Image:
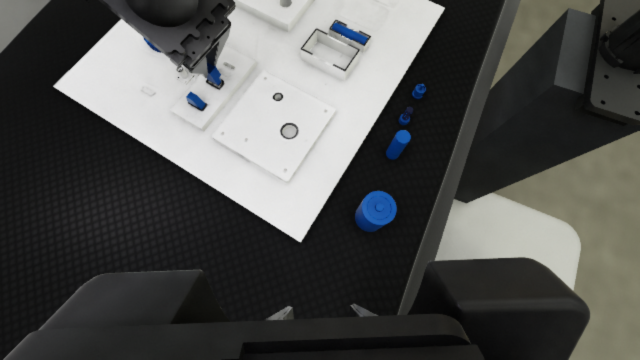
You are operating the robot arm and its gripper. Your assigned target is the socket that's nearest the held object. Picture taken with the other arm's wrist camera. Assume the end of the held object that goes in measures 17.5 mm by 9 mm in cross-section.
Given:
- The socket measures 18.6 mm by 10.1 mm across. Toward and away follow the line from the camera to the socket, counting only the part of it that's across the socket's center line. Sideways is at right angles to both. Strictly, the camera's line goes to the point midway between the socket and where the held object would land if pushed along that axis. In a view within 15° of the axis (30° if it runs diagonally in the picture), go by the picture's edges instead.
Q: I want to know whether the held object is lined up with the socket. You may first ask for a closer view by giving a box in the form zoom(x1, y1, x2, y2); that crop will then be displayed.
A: zoom(180, 30, 280, 130)
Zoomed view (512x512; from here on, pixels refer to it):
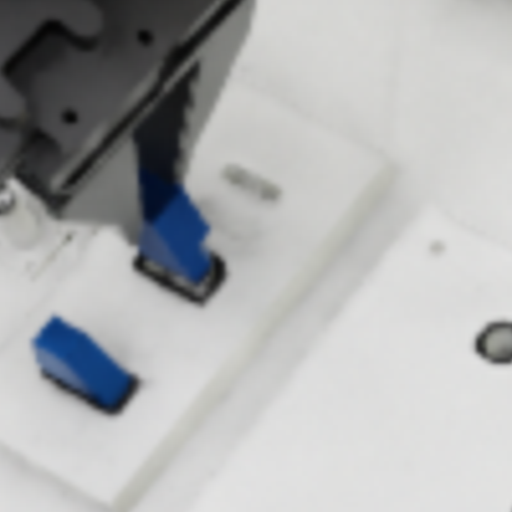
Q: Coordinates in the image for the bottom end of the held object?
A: [182, 258]
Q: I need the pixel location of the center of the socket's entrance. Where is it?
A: [182, 265]
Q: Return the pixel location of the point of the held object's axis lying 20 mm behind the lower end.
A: [144, 203]
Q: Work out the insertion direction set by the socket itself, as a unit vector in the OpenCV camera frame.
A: [0.01, 0.29, 0.96]
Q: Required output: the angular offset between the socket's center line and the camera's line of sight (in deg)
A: 40°
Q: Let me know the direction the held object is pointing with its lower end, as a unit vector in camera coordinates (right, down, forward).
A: [0.10, 0.32, 0.94]
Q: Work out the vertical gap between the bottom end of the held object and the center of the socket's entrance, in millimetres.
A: 4 mm
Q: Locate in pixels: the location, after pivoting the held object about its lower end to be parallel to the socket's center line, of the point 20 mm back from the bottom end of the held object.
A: [152, 205]
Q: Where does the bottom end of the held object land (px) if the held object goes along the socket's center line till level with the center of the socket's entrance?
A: [188, 269]
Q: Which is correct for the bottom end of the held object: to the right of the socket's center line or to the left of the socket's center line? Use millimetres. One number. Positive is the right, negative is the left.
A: 1
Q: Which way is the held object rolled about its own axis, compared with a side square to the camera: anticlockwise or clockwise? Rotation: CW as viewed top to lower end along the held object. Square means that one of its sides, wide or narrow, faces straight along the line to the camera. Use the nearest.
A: Anticlockwise
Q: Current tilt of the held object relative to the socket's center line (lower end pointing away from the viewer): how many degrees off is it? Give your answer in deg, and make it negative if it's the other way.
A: -4
